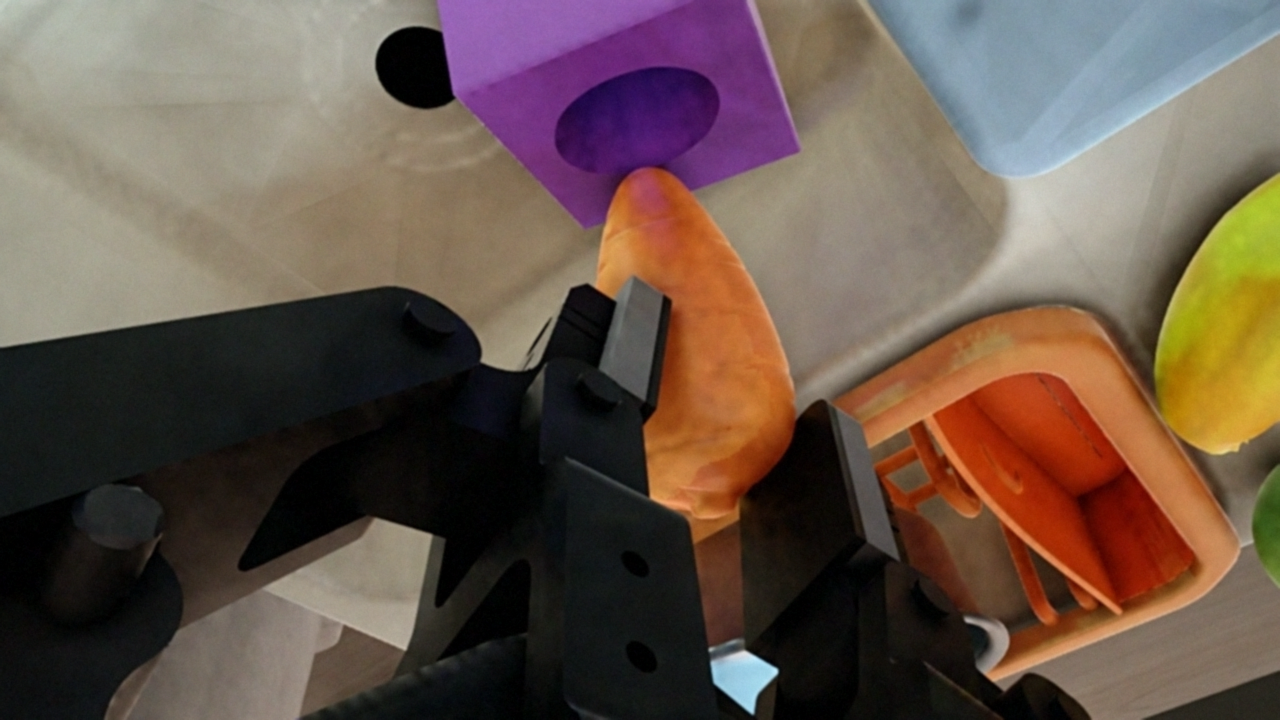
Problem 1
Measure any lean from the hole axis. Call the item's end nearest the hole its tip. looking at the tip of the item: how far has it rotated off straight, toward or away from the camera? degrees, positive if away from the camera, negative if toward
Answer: -4°

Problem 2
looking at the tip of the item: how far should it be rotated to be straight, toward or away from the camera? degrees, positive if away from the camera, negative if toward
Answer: +4°

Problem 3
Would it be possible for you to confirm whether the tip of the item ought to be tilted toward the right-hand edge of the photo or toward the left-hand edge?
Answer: It ought to be tilted toward the left-hand edge.

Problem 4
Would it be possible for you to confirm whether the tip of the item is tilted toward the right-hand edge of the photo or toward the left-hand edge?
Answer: It is tilted toward the right-hand edge.

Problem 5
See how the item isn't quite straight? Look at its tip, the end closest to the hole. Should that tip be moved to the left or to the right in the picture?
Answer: Left

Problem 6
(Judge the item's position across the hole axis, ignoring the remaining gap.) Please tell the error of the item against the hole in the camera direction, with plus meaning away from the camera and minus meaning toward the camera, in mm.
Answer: +14 mm
